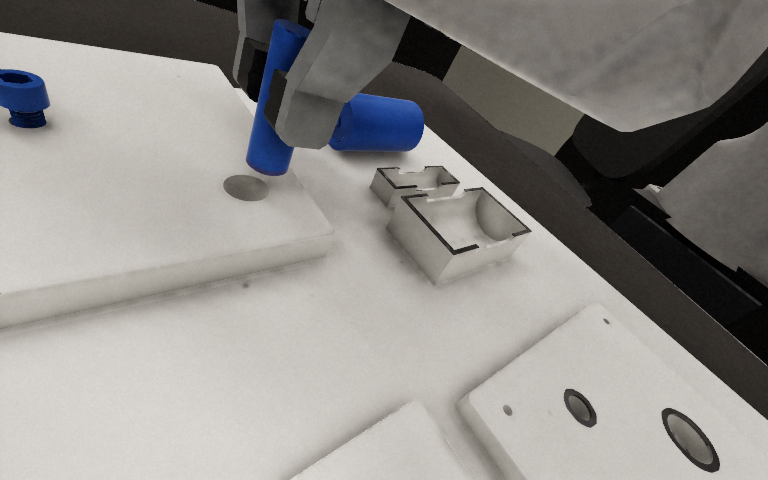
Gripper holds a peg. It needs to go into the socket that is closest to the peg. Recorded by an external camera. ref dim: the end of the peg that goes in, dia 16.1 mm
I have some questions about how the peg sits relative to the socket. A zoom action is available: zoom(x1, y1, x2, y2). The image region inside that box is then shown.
zoom(100, 0, 390, 290)
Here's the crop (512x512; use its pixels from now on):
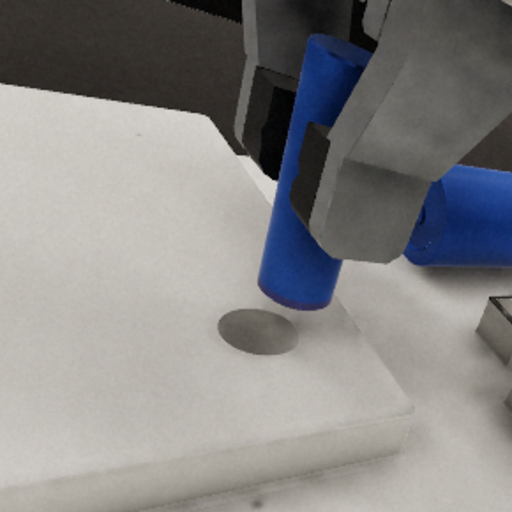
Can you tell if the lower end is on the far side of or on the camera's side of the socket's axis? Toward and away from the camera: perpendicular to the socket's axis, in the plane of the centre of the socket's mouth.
far side
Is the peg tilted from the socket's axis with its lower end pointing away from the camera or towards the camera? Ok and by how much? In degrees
towards, 2 degrees
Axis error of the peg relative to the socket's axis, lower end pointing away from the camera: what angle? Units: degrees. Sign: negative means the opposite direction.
-2
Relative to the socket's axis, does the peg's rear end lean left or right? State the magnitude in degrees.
right, 3 degrees
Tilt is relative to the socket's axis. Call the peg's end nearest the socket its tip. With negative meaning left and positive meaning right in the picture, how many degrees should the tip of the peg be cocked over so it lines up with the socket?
3°
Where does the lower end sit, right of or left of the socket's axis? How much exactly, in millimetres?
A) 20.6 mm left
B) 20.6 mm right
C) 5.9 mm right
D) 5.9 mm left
C
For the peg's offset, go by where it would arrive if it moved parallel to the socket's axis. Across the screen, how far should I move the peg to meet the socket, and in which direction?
5.9 mm to the left
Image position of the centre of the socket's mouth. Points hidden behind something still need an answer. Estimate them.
(259, 330)
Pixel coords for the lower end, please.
(294, 291)
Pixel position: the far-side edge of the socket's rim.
(263, 309)
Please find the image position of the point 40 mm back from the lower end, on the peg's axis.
(338, 109)
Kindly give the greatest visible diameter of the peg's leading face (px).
77 px
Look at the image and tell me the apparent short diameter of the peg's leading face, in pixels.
36 px
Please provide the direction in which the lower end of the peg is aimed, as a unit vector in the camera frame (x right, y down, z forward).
[-0.40, 0.72, 0.56]
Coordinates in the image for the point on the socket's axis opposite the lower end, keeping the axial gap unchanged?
(263, 300)
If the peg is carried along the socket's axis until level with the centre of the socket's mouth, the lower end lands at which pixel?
(289, 320)
